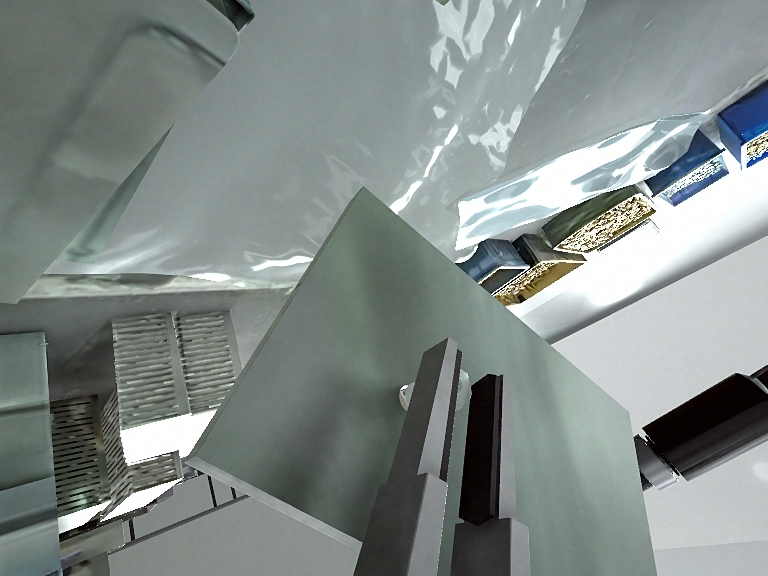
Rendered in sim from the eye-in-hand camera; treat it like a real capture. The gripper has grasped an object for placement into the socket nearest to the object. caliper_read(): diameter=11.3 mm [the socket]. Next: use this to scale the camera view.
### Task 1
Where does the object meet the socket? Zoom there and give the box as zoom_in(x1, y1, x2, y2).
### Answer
zoom_in(360, 350, 460, 450)
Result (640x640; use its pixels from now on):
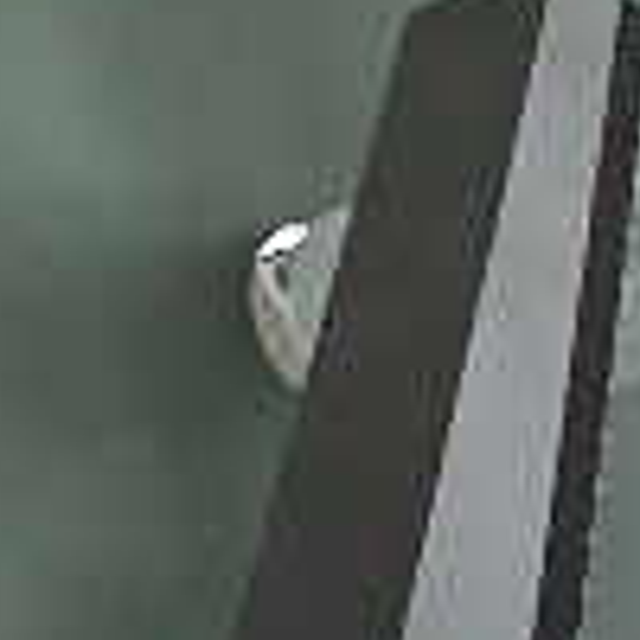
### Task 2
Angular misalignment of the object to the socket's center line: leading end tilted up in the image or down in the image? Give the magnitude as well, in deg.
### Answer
up, 3°
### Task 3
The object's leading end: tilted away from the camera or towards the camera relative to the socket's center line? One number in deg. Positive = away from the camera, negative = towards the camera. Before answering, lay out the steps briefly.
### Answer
If it were straight, the object would be seen about 44° from end-on
It's seen about 37° from end-on
Its tail end leans 44 - 37 = 7° towards the camera, so its leading end points away from the camera
Final answer: +7
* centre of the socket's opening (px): (321, 312)
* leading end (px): (355, 298)
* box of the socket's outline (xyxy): [251, 224, 389, 404]
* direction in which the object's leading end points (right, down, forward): [-0.52, 0.38, 0.77]
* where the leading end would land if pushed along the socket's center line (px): (321, 311)
